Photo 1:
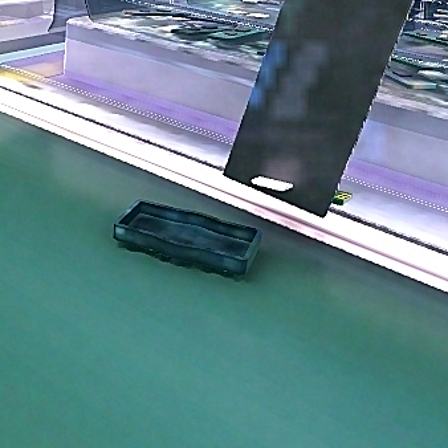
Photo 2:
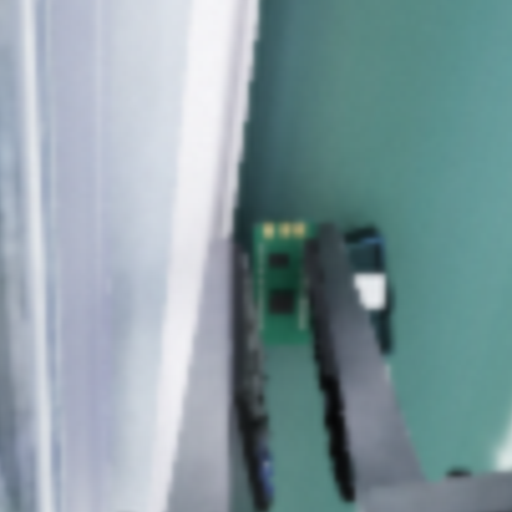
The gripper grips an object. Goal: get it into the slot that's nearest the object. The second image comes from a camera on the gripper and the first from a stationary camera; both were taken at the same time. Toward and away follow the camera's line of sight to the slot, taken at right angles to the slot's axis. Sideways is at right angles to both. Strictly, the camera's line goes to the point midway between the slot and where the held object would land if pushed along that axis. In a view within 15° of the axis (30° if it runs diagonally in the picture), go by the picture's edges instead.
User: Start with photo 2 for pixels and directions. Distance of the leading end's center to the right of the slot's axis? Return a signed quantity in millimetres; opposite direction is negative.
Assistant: -9.9
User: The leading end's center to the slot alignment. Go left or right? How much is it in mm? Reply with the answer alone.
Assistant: right, 9.9 mm
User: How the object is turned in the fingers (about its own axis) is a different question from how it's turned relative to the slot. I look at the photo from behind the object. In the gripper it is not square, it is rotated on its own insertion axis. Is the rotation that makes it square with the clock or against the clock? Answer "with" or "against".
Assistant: against
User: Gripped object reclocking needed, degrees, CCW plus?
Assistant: +9°
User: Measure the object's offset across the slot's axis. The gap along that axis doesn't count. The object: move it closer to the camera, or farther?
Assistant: Farther
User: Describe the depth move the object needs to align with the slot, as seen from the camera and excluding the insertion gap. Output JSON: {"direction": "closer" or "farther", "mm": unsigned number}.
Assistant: {"direction": "farther", "mm": 23.4}
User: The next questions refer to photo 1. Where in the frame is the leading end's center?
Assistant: (289, 186)
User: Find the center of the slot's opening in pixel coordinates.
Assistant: (188, 227)
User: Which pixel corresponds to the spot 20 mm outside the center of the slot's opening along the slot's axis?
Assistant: (196, 150)
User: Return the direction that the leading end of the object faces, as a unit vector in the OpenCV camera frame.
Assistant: [-0.17, 0.98, 0.14]
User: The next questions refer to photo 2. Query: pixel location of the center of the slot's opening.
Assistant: (354, 308)
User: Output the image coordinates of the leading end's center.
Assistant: (282, 283)
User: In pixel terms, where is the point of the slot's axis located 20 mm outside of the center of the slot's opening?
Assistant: (392, 374)
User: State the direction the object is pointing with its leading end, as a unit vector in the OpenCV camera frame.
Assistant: [-0.05, -0.58, 0.81]
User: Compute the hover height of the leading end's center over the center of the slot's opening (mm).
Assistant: 9.1 mm
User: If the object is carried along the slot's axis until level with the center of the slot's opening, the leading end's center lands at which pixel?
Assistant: (268, 254)
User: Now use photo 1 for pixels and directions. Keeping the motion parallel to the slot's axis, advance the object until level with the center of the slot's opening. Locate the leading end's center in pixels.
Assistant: (284, 219)
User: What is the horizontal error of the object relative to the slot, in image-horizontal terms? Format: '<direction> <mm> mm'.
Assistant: right 22.9 mm
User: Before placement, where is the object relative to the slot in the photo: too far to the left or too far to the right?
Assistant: It's too far to the right.
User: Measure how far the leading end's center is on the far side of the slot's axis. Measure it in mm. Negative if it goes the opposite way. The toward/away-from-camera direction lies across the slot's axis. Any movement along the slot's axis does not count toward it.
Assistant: 11.0
